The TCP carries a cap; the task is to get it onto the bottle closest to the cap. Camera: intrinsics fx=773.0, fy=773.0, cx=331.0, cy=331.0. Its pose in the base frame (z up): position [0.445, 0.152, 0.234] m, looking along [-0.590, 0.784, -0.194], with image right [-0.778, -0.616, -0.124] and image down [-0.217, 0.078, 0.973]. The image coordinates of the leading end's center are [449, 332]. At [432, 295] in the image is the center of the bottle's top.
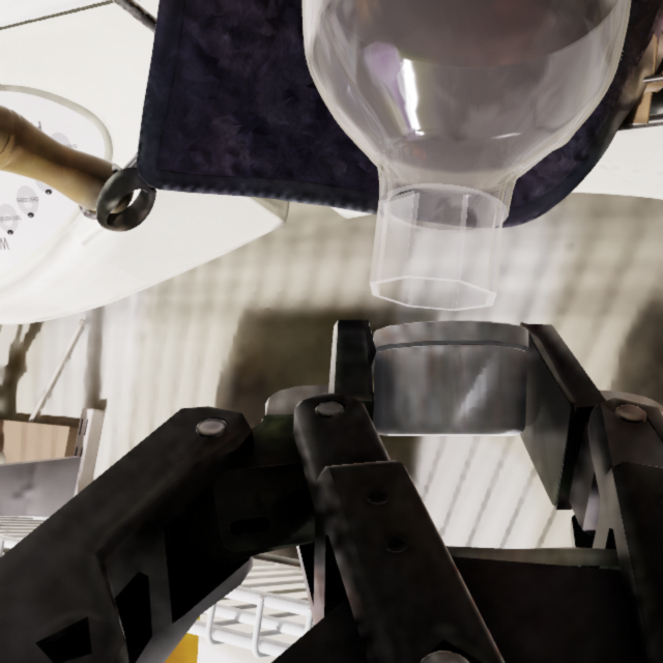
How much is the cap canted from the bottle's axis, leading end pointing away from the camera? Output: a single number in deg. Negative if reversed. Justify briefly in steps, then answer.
If it were straight, the cap would be seen about 78° from end-on
It's seen about 82° from end-on
Its rear end leans 82 - 78 = 4° away from the camera, so its leading end points towards the camera
=> -4
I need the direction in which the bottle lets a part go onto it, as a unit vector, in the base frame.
[0.00, 0.00, -1.00]
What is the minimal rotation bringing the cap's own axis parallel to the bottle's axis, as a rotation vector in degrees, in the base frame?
[-2, 7, 0]
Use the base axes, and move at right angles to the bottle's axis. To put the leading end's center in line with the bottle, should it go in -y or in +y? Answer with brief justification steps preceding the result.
Move right ≈ -4.1 mm, along [-0.71, -0.71, 0.00]
Move away from the camera ≈ -2.7 mm, along [-0.71, 0.71, 0.00]
y: -4.1 × -0.71 + -2.7 × 0.71 = 1.0 mm
=> +y
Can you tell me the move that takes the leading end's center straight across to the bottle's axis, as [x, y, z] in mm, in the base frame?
[4.9, 1.0, 0.0]
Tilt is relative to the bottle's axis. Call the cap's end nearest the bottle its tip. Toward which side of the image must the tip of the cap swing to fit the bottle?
Right
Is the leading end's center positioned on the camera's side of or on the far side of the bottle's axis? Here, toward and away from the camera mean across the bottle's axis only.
far side
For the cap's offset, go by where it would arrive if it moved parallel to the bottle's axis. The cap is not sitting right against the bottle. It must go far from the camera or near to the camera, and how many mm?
Near to the camera, by 2.7 mm.
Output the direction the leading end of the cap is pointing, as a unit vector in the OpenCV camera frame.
[0.00, -0.99, 0.14]
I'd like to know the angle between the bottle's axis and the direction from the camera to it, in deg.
75
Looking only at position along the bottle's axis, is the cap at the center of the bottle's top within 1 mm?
no
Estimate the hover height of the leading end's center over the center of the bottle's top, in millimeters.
6.7
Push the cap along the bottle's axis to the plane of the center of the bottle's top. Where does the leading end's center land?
[452, 300]
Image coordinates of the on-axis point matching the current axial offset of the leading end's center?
[429, 327]
